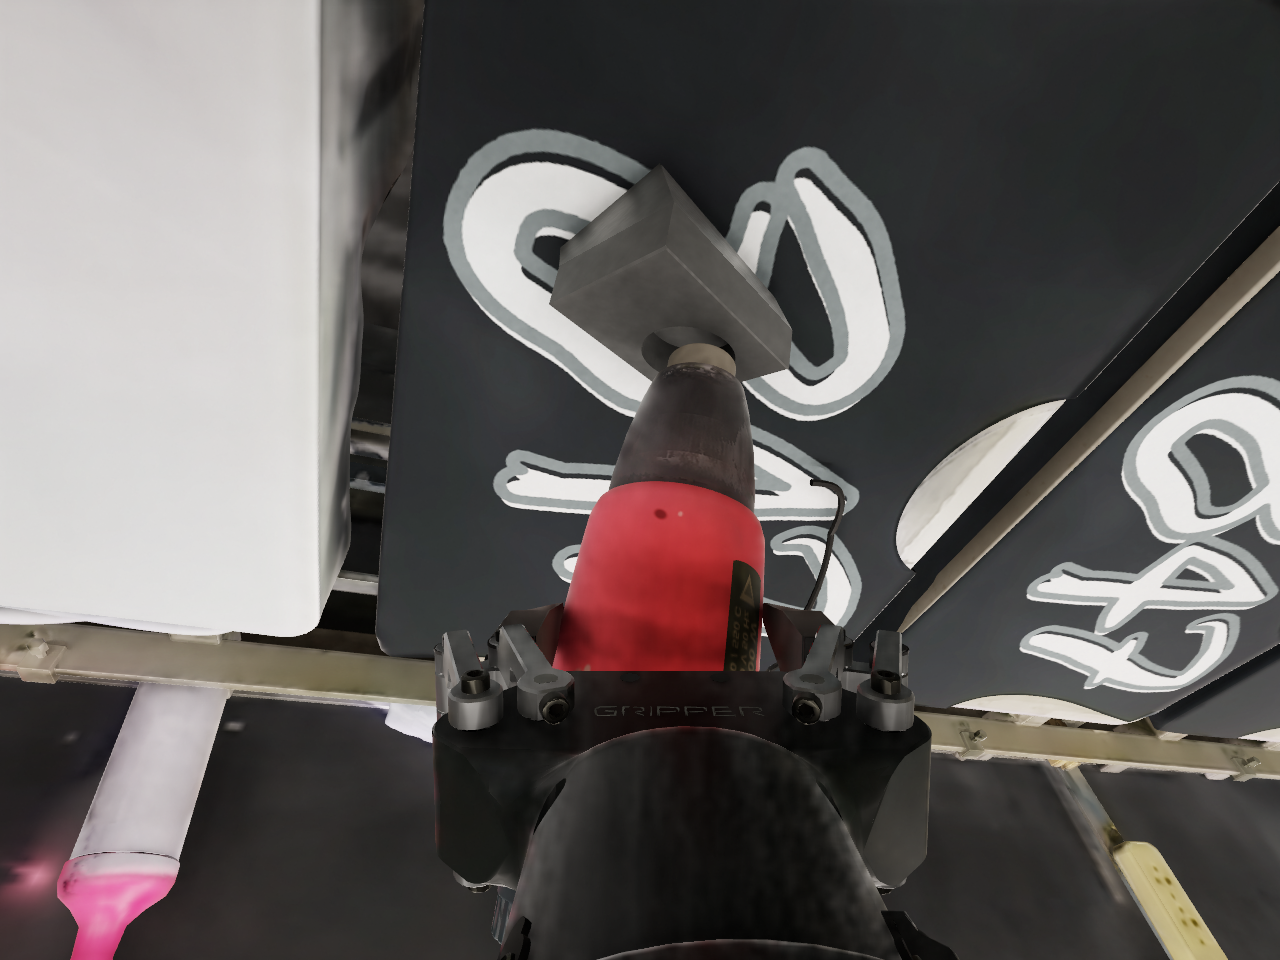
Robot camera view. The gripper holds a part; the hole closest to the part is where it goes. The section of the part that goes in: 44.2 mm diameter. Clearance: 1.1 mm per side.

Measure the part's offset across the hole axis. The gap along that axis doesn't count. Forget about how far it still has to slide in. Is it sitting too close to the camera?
Yes

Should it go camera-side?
No.

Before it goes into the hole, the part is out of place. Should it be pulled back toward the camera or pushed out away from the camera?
Pushed out

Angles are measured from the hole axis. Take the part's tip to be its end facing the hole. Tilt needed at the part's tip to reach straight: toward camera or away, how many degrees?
Toward, 6.8°

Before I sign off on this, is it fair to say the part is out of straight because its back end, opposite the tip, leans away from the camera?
No

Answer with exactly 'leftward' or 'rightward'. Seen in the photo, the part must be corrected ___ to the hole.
leftward

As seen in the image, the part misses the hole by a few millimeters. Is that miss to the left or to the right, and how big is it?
To the right, 7.4 mm

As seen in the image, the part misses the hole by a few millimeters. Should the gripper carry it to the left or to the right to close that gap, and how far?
To the left, 7.4 mm
